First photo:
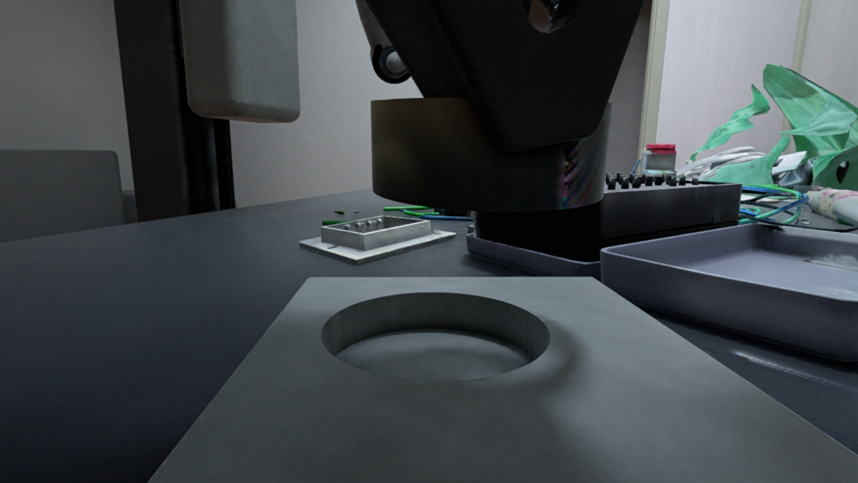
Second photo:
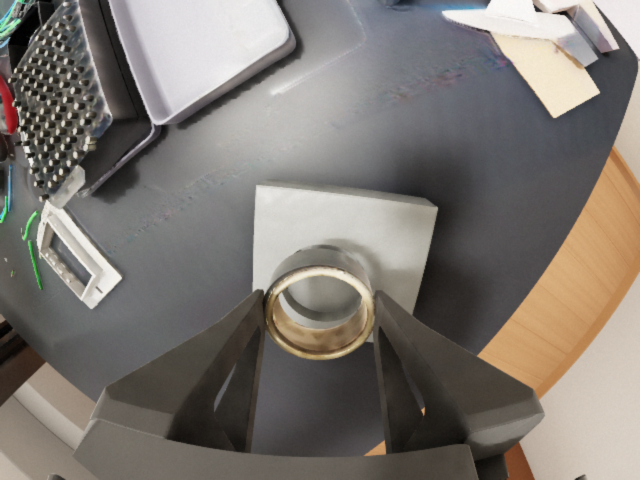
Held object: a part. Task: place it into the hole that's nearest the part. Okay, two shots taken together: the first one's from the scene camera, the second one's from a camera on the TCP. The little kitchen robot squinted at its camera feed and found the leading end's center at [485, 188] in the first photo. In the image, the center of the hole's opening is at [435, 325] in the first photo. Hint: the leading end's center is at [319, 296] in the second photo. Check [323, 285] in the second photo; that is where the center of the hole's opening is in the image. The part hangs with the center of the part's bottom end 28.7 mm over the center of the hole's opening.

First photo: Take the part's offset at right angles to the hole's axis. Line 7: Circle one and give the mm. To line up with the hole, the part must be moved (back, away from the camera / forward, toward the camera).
Forward, toward the camera, 1.9 mm

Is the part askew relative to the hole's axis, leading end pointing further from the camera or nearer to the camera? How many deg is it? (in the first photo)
5° further

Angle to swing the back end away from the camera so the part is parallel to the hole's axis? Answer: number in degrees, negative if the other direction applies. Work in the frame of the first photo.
5

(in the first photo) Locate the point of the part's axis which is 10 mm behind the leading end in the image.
[487, 137]

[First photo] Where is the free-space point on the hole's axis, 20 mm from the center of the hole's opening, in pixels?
[437, 231]

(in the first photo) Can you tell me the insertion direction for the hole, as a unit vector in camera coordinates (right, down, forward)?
[-0.01, 0.98, 0.19]

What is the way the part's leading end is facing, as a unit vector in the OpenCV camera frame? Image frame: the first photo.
[-0.01, 0.96, 0.27]

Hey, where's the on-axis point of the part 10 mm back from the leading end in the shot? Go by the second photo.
[319, 308]

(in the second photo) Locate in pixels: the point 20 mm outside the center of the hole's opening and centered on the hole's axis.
[320, 304]

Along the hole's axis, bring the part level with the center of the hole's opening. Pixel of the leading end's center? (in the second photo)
[324, 269]

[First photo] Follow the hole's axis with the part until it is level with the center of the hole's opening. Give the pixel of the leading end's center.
[480, 324]

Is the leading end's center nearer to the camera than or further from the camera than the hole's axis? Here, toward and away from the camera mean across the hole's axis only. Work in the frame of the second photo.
Nearer

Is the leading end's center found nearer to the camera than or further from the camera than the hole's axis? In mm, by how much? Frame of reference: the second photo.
9.6 mm nearer
